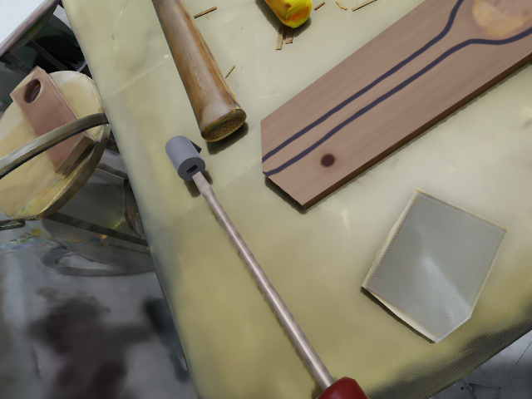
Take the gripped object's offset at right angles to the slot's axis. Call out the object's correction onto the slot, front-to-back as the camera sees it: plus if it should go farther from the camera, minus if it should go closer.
+2.0 mm

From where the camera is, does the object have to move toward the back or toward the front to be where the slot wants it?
back

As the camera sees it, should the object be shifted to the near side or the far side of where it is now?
the far side
